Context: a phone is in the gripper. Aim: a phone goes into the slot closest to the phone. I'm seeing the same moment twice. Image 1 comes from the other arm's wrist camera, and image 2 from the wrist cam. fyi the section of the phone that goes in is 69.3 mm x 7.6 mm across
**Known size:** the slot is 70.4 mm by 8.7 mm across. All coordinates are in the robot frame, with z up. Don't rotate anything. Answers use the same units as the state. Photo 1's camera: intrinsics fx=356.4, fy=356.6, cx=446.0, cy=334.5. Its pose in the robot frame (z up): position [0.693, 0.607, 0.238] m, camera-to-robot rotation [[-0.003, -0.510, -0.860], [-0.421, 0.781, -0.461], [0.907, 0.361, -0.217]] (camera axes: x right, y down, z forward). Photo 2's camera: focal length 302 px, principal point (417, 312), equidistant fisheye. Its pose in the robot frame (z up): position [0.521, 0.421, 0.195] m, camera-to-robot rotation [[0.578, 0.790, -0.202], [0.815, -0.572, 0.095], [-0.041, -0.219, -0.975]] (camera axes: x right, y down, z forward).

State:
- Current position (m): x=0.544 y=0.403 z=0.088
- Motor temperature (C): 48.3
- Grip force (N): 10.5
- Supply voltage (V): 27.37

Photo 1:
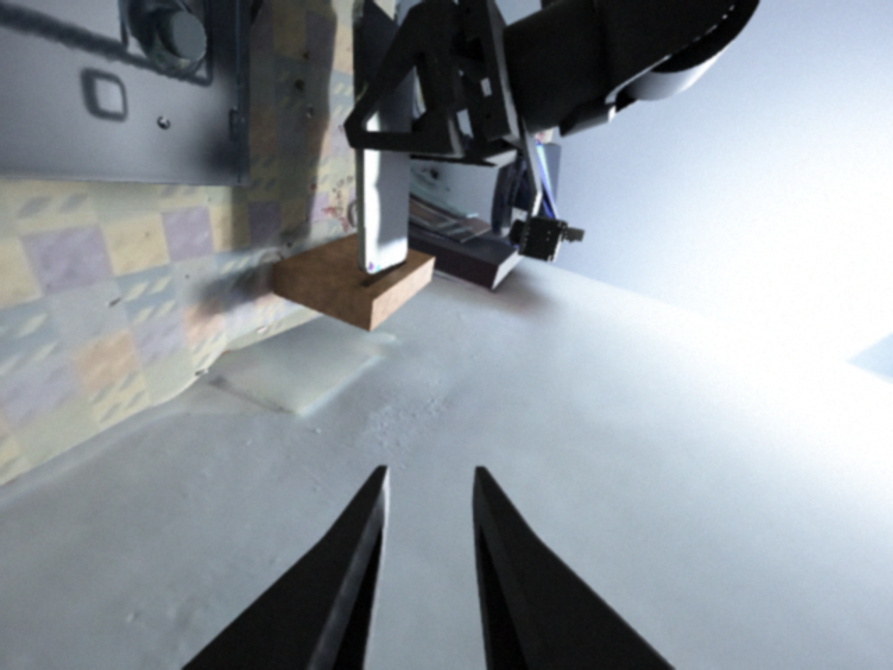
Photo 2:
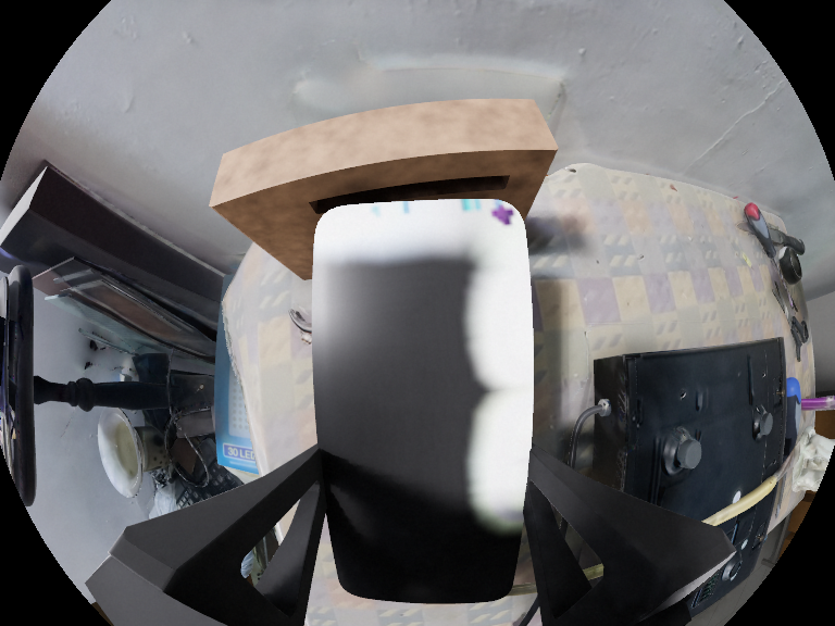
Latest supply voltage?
27.37 V
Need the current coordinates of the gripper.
x=0.544 y=0.403 z=0.088
